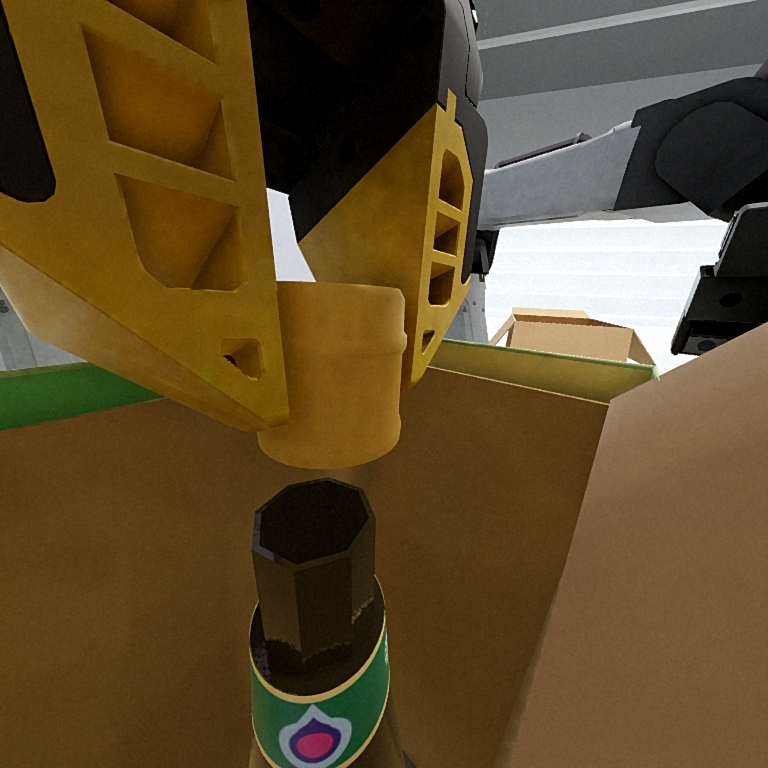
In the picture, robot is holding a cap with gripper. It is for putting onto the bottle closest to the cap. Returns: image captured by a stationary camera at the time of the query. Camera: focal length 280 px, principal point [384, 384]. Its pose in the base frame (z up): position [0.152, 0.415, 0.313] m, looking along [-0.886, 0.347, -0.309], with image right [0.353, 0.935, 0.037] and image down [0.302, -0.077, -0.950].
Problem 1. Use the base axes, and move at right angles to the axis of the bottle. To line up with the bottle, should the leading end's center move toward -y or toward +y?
-y
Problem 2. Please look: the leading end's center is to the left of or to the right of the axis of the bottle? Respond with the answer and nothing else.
right
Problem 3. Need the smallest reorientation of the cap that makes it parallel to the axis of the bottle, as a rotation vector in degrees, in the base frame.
[1, 1, 0]
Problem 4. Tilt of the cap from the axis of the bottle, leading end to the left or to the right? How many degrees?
left, 1°
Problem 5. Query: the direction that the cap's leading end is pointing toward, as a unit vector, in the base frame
[0.02, -0.02, -1.00]
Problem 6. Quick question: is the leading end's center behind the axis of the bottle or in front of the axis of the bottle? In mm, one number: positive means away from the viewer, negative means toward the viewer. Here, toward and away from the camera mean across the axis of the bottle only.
8.9
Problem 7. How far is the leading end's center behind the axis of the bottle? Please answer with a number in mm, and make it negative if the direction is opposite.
8.9
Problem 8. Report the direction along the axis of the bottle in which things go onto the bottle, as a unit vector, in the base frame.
[0.00, 0.00, -1.00]
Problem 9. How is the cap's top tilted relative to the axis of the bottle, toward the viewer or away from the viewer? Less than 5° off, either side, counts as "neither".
neither
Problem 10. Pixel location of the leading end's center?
[332, 430]
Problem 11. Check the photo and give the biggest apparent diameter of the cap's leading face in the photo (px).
141 px
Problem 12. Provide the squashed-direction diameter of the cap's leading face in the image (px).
63 px
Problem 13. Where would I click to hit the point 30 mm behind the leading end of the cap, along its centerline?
[330, 305]
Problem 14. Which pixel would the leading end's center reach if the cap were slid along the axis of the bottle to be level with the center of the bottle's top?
[333, 487]
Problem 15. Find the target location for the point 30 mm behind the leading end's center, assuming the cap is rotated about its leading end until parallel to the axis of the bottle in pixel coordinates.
[329, 305]
